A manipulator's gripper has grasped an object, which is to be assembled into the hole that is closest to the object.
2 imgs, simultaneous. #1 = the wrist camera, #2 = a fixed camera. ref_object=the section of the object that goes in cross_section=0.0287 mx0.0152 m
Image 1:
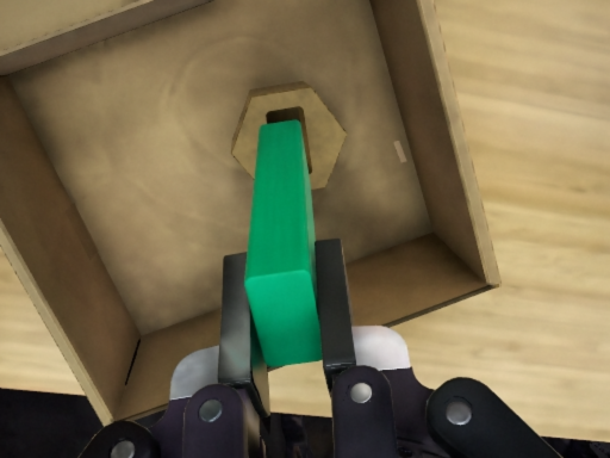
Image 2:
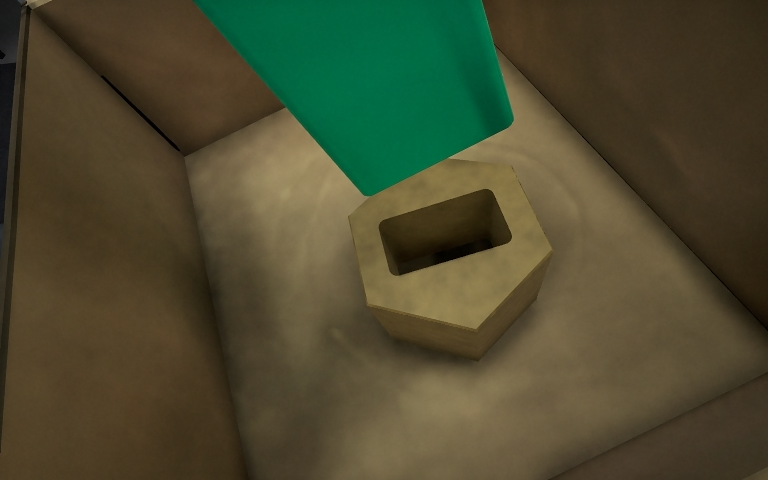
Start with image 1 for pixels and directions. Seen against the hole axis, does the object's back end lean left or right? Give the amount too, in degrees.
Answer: left, 4°
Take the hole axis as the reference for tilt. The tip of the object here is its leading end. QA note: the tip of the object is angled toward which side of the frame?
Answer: Right
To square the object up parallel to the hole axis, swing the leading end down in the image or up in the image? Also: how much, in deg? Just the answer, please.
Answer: down, 14°
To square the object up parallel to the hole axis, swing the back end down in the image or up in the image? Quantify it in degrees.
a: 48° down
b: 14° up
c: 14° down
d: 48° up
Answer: b
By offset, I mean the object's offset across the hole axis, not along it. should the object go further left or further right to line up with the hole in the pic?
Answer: further right
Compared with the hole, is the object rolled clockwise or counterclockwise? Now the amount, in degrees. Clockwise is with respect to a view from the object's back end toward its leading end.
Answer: counterclockwise, 1°
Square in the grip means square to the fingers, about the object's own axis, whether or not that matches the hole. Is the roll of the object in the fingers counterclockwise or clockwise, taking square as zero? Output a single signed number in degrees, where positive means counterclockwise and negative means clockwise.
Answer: 0
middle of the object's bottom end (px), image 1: [285, 157]
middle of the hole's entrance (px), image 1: [289, 143]
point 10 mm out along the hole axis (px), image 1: [291, 148]
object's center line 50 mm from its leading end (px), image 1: [286, 230]
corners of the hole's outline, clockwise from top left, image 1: [265, 111], [302, 105], [313, 174], [276, 180]
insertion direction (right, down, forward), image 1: [-0.11, -0.32, 0.94]
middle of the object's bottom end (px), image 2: [425, 136]
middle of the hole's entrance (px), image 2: [442, 231]
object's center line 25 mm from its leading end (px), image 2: [357, 12]
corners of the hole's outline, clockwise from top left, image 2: [376, 221], [490, 186], [514, 241], [391, 278]
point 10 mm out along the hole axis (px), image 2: [438, 209]
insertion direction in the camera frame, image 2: [0.21, 0.45, 0.87]
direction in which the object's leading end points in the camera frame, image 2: [0.44, 0.46, 0.77]
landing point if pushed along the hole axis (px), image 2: [440, 217]
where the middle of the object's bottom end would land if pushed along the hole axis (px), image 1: [280, 143]
